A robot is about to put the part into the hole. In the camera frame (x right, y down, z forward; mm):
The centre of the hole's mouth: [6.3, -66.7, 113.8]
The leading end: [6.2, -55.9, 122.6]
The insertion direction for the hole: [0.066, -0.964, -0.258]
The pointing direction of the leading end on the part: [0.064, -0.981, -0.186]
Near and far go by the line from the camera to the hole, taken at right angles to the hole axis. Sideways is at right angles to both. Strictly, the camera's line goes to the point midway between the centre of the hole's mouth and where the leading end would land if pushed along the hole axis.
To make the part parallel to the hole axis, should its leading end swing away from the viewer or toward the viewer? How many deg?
4° toward
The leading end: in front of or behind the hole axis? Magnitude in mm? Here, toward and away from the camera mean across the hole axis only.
6 mm behind
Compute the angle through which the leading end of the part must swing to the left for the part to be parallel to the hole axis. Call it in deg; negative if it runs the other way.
0
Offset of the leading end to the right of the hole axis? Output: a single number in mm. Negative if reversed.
1
